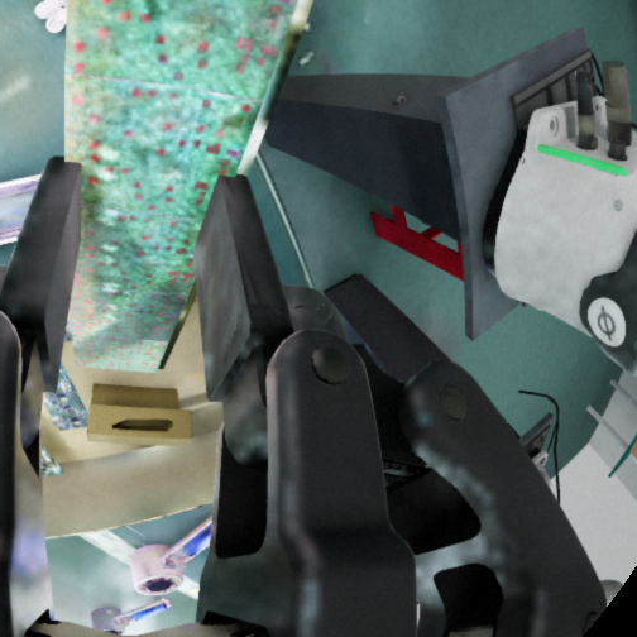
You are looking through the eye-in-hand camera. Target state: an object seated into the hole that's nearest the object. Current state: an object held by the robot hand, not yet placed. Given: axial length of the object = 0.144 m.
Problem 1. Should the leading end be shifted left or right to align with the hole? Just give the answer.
Right
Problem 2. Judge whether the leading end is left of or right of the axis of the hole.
Left
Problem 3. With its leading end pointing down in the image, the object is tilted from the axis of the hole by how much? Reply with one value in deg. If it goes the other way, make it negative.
1
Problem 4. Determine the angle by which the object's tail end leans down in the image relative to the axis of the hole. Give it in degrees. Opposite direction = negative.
-1
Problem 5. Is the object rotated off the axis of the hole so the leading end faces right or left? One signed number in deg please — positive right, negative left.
0
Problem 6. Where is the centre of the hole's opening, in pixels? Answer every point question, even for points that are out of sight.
(142, 424)
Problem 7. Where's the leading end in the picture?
(119, 365)
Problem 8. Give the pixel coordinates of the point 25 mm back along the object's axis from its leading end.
(125, 337)
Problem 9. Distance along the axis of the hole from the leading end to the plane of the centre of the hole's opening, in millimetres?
Unclear when looking along the axis: probably 85 to 111 mm. A look from the side would help.
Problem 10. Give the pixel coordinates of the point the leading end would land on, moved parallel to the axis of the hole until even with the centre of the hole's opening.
(110, 421)
